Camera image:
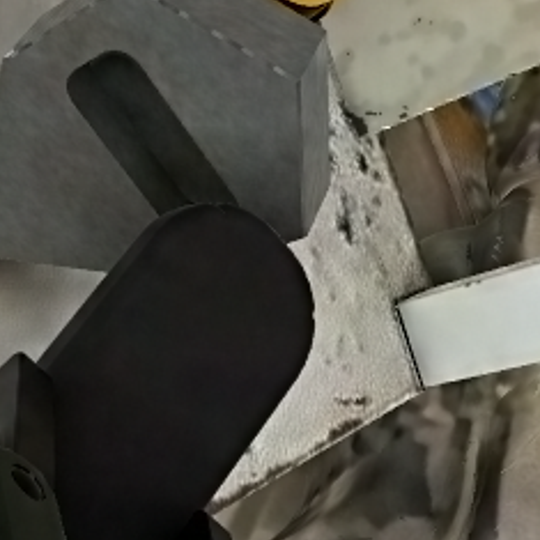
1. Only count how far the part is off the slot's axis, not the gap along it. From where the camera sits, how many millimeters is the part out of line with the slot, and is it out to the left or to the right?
26 mm, to the right
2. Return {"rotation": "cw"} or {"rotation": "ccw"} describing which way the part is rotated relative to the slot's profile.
{"rotation": "ccw"}
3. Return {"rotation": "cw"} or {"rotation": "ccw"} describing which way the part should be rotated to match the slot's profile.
{"rotation": "cw"}
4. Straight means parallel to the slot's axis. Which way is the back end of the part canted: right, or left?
It's canted left.
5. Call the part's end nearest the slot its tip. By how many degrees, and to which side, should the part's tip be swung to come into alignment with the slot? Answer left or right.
8.0 degrees, left
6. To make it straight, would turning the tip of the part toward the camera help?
No
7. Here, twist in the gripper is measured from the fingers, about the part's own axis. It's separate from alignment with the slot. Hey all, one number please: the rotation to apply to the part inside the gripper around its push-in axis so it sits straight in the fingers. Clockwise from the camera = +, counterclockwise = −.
-3.3°
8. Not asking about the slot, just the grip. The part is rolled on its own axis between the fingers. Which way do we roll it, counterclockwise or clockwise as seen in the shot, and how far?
Counterclockwise, 3.3°
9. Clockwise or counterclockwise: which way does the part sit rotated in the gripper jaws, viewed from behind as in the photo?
Clockwise
